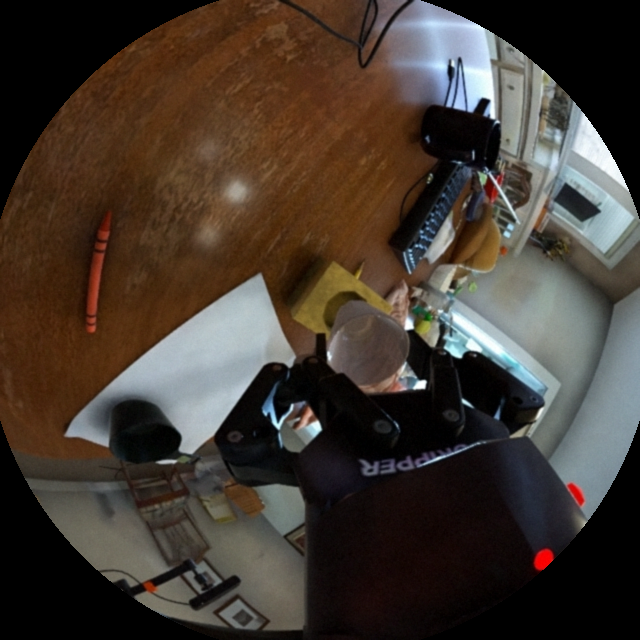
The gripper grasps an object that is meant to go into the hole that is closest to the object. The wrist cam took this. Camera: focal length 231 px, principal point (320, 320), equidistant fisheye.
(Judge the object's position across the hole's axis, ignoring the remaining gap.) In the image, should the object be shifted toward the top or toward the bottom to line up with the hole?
Toward the bottom
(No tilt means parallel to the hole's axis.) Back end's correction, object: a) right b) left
a
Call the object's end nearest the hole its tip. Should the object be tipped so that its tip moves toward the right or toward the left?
Its tip should move toward the left.
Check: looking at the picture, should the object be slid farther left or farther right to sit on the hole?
Farther left
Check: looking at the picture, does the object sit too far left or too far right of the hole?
Too far right
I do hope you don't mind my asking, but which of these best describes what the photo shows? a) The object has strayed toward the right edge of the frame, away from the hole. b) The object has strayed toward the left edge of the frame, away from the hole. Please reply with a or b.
a
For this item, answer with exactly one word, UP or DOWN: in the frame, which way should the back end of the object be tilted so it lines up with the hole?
UP
